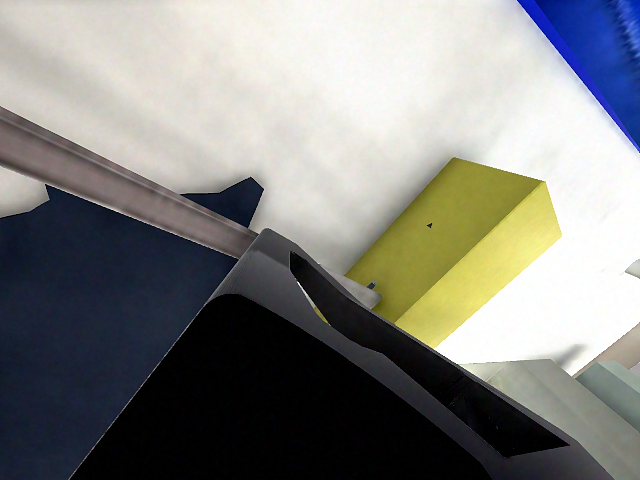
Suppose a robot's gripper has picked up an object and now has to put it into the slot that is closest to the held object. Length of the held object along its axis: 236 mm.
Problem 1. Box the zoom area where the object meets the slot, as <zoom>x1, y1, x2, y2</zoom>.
<zoom>330, 260, 430, 360</zoom>
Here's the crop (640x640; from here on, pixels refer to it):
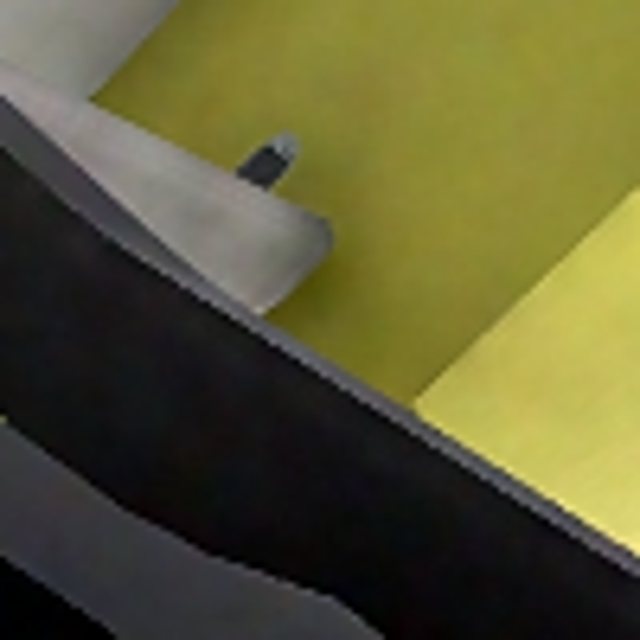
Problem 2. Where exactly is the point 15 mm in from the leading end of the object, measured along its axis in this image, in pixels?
(192, 228)
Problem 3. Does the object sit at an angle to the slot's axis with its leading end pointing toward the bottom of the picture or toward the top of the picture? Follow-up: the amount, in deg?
up, 2 deg
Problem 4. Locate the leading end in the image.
(293, 273)
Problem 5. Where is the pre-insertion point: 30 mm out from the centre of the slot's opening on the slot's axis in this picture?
(14, 64)
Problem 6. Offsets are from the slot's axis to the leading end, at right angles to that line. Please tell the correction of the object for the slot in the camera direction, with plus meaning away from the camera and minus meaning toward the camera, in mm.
+9.5 mm
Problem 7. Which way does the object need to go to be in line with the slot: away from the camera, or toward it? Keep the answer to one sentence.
It needs to go away from the camera.
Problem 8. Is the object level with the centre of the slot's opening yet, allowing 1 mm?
yes
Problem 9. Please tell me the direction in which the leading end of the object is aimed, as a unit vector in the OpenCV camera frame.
[0.68, 0.40, 0.62]
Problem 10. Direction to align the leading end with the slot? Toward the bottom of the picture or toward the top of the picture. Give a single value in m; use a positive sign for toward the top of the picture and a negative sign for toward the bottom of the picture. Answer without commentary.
0.0040
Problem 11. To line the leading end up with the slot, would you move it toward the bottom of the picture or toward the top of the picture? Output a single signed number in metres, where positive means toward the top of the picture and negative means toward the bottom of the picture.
0.0040
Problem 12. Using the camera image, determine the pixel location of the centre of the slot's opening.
(239, 191)
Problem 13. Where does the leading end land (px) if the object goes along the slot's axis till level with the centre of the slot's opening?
(295, 274)
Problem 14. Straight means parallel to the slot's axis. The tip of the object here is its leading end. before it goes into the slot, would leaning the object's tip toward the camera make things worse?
no
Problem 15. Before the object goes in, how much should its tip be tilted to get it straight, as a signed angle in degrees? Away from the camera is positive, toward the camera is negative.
-5°
